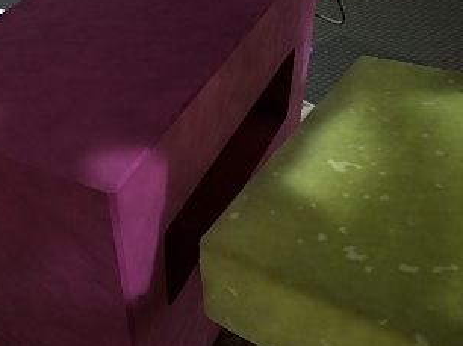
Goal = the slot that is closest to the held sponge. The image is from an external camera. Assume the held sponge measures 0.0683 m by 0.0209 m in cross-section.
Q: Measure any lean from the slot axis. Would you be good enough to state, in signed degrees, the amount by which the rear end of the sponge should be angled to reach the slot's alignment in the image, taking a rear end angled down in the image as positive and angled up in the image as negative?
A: -3°

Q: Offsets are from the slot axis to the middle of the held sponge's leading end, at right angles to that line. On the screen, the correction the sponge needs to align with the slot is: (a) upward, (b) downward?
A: (b) downward

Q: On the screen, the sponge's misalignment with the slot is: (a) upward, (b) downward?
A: (a) upward

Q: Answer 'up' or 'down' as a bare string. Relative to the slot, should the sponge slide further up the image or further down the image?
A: down

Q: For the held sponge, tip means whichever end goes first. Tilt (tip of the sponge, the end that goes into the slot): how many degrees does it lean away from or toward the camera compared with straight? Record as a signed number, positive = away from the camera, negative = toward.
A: 8°

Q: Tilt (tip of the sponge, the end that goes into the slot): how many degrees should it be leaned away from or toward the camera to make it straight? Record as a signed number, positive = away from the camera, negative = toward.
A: -8°

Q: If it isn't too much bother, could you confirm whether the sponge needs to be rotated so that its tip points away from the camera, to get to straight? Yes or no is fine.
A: No
